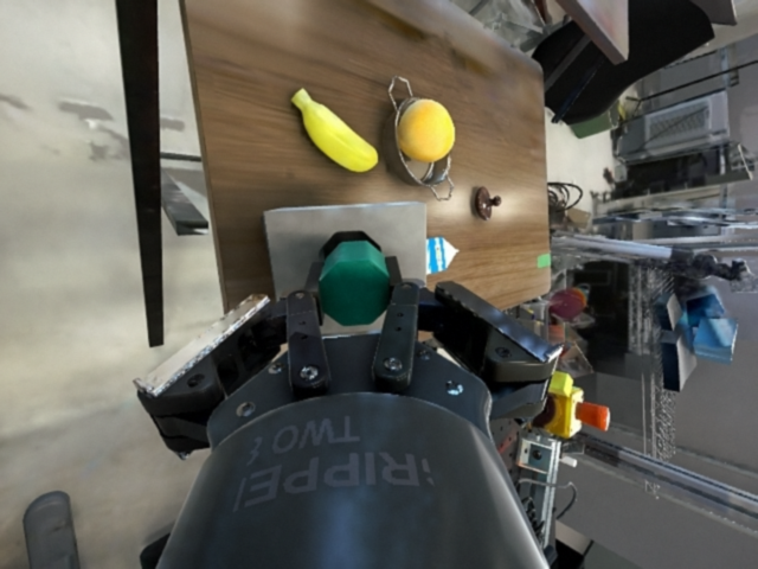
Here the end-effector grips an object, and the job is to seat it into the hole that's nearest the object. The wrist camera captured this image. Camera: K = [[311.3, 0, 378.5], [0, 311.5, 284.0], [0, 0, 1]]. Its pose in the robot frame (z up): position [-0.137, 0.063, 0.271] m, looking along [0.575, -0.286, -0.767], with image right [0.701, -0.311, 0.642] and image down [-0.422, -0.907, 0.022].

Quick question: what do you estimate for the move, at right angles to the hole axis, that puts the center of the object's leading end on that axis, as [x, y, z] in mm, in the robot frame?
[-1.4, 4.8, -1.1]

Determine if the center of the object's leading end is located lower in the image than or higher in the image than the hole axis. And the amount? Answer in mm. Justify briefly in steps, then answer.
Leading end at [355, 269], hole at [350, 261]
Gap along the axis ≈ 3.8 mm
Pushed straight in, it lands at [355, 267]
Its miss has a component of 6.0 px toward the bottom of the picture
Scale that way ≈ 1.51 px/mm
Offset = 6.0 / 1.51 = 4.0 mm
Final answer: 4.0 mm lower

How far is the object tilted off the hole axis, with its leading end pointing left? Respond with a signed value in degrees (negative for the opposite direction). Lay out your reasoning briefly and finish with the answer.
Leading end at [355, 269]
30 mm back along its center line: [355, 288]
If it were straight, that would be at [354, 282]
The difference has a component of 1.0 px right
At about 1.83 px/mm, that's 1.0 / 1.83 = 0.5 mm
Its tail end leans asin(0.5 / 30) = 1° that way, so its leading end points left
Final answer: +1

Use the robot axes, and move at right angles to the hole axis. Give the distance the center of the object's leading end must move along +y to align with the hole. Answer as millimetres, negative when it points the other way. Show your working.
Move right ≈ -3.2 mm, along [0.73, -0.31, 0.61]
Move toward the bottom of the picture ≈ -4.0 mm, along [-0.24, -0.95, -0.20]
y: -3.2 × -0.31 + -4.0 × -0.95 = 4.8 mm
Final answer: +4.8

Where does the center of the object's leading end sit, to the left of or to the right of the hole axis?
right

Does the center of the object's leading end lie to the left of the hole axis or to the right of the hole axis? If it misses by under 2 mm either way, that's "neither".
right

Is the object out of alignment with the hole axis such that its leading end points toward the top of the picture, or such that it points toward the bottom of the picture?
up

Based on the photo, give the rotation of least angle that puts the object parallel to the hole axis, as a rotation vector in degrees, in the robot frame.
[-5, 1, -4]

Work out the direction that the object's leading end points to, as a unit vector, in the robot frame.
[0.65, 0.11, -0.75]
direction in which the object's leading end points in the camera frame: [-0.06, -0.39, 0.92]
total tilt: 6°
